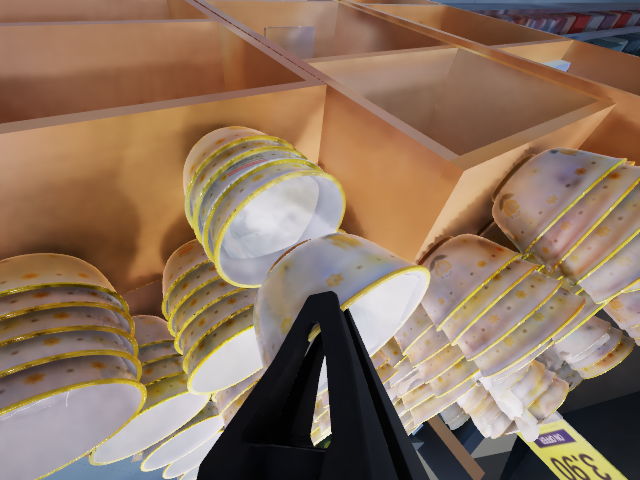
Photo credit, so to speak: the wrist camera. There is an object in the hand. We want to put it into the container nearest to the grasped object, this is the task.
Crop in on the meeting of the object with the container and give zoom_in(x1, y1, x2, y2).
zoom_in(130, 120, 420, 410)
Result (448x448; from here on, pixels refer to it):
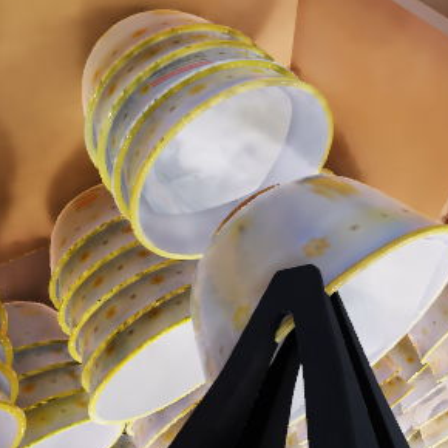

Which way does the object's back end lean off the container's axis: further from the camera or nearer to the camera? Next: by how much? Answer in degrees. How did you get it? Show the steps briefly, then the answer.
If it were straight, the object would be seen about 62° from end-on
It's seen about 59° from end-on
Its back end leans 62 - 59 = 3° nearer to the camera, so its leading end points further from the camera
Answer: Nearer, 3°

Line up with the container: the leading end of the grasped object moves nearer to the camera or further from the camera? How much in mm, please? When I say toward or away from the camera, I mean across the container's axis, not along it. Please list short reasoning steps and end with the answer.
Leading end at (264, 231), container at (244, 180)
Gap along the axis ≈ 34.1 mm
Pushed straight in, it lands at (228, 185)
Its miss has a component of 5.7 px nearer to the camera
Scale that way ≈ 1.11 px/mm
Offset = 5.7 / 1.11 = 5.1 mm
Answer: Further, 5.1 mm

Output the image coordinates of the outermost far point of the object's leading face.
(283, 254)

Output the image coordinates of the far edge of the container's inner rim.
(274, 221)

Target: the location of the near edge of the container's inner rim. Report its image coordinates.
(197, 117)

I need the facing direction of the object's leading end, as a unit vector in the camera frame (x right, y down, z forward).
[-0.57, -0.61, 0.55]
